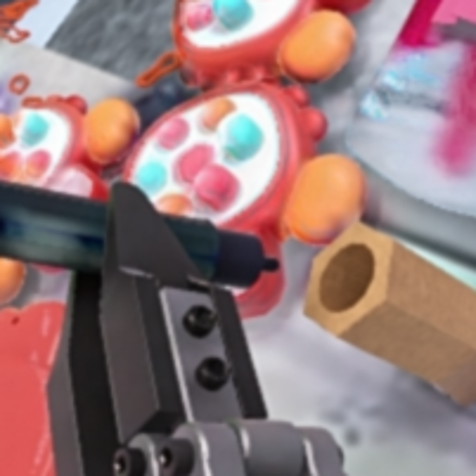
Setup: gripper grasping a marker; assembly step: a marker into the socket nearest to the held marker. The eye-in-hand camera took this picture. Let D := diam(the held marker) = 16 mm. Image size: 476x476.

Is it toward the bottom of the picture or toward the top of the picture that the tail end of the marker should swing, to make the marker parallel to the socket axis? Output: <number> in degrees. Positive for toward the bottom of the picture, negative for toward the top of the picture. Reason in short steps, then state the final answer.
Leading end at (278, 265)
50 mm back along its center line: (77, 233)
If it were straight, that would be at (100, 167)
The difference has a component of 67.8 px toward the bottom of the picture
At about 4.94 px/mm, that's 67.8 / 4.94 = 13.7 mm
Its tail end leans asin(13.7 / 50) = 16° that way, so its leading end points toward the top of the picture
So: -16
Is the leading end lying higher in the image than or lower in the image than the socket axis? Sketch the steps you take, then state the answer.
Leading end at (278, 265), socket at (346, 277)
Gap along the axis ≈ 19.2 mm
Pushed straight in, it lands at (334, 295)
Its miss has a component of 21.5 px toward the bottom of the picture
Scale that way ≈ 4.11 px/mm
Offset = 21.5 / 4.11 = 5.2 mm
So: lower
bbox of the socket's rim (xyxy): [318, 243, 374, 312]
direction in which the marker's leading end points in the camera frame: [0.87, 0.24, 0.44]
